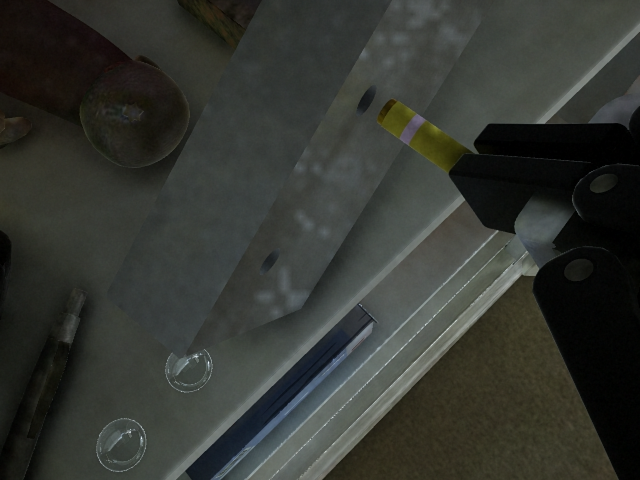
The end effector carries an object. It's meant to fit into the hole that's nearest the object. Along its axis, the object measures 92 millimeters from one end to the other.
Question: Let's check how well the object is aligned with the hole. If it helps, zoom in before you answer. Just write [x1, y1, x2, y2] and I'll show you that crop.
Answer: [310, 30, 480, 200]
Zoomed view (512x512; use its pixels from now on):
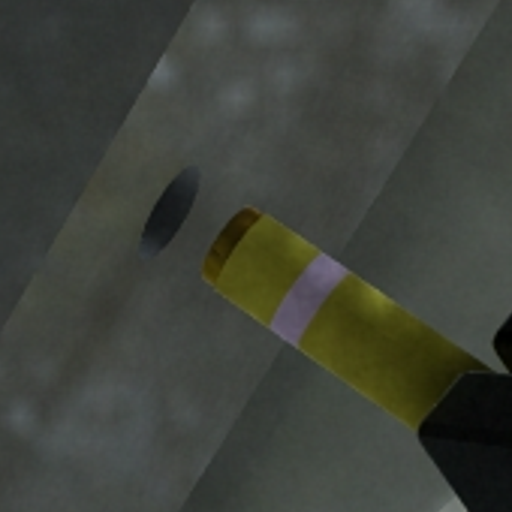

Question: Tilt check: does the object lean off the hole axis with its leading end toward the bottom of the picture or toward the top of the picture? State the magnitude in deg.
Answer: up, 4°

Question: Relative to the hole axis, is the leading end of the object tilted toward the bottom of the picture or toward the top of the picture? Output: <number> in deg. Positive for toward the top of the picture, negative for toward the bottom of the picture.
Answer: +4

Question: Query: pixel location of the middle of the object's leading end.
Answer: (223, 240)

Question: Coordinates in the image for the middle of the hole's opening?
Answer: (170, 213)

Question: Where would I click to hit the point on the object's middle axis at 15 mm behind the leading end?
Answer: (359, 335)

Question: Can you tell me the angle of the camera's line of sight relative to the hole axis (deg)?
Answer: 71°

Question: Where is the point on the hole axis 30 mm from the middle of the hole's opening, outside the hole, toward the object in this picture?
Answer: (453, 382)

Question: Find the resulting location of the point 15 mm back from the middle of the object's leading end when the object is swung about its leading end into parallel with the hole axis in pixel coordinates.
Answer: (364, 324)

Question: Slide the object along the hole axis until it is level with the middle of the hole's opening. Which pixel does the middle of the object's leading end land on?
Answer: (172, 209)
